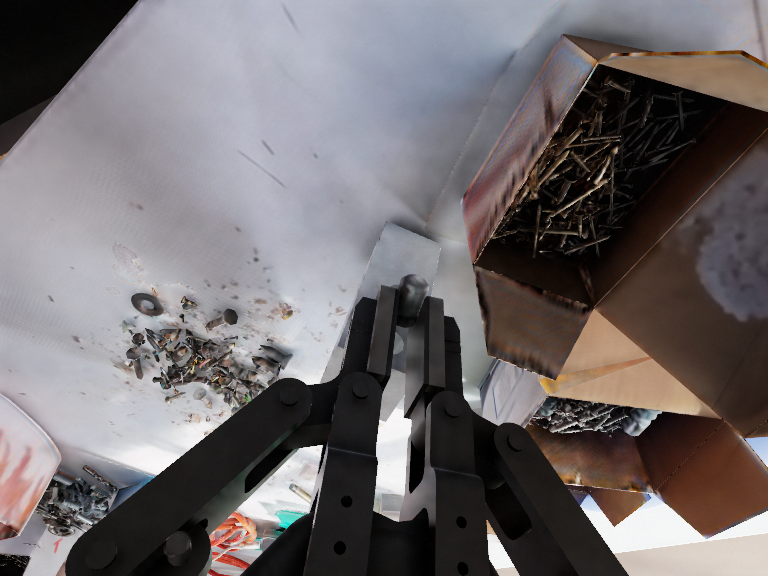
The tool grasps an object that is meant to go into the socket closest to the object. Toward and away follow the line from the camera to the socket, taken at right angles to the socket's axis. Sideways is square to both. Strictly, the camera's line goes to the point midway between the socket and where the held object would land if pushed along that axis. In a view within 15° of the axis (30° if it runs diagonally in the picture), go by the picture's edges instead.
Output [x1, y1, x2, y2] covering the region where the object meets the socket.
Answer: [340, 270, 490, 420]
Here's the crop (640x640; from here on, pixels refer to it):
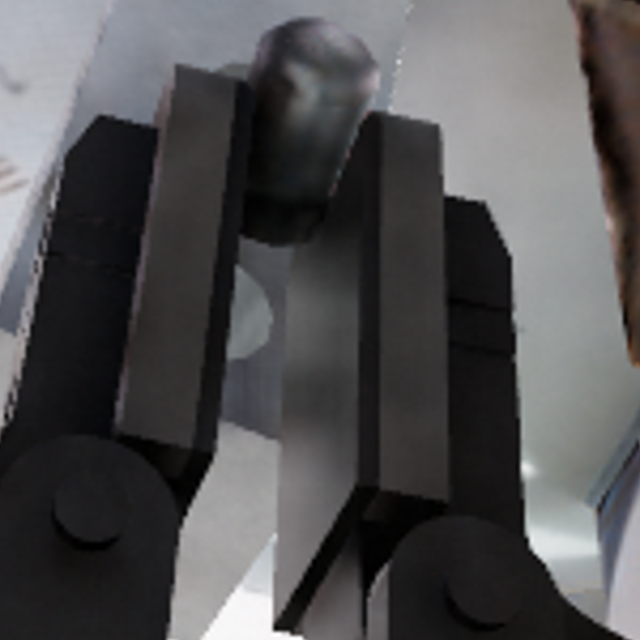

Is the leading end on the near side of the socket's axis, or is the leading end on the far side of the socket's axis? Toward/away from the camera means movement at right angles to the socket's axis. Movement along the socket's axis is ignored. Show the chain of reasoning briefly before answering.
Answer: Leading end at (266, 203), socket at (207, 303)
Gap along the axis ≈ 16.8 mm
Pushed straight in, it lands at (198, 324)
Its miss has a component of 22.4 px to the near side
Scale that way ≈ 8.03 px/mm
Offset = 22.4 / 8.03 = 2.8 mm
So: Near side

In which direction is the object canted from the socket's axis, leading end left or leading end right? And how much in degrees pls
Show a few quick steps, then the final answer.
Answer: Leading end at (266, 203)
10 mm back along its center line: (299, 114)
If it were straight, that would be at (311, 123)
The difference has a component of 15.0 px left
At about 12.4 px/mm, that's 15.0 / 12.4 = 1.2 mm
Its back end leans asin(1.2 / 10) = 7° that way, so its leading end points right
So: Right, 7 degrees

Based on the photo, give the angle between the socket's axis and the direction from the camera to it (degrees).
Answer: 44 degrees

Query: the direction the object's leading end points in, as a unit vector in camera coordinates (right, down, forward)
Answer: [-0.24, 0.76, 0.60]
